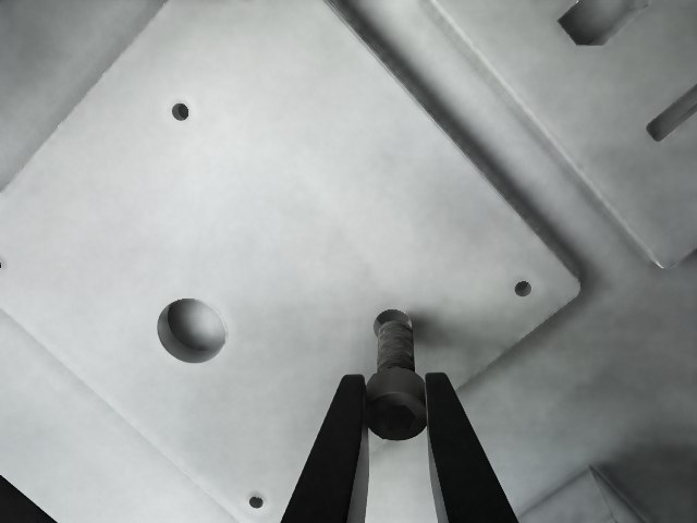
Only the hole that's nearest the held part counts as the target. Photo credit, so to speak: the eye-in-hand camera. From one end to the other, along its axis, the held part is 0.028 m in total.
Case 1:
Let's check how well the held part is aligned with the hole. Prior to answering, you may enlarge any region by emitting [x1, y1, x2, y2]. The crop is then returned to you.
[320, 290, 470, 440]
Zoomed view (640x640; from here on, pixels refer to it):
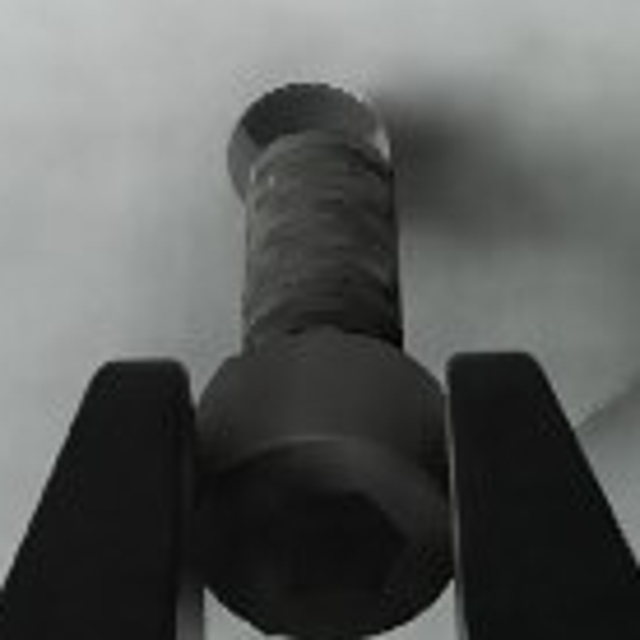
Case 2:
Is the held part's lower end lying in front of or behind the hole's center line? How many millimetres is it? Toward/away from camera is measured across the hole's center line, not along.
0 mm
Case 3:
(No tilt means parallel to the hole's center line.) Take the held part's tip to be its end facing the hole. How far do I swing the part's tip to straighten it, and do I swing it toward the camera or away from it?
12°, away from the camera
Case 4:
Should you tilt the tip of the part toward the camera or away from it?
away
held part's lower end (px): (320, 182)
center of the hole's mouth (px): (309, 158)
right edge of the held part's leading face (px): (395, 184)
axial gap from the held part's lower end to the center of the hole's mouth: 4 mm
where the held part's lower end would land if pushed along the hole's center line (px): (320, 153)
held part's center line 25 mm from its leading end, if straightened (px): (318, 399)
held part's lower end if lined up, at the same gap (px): (308, 188)
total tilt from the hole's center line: 12°
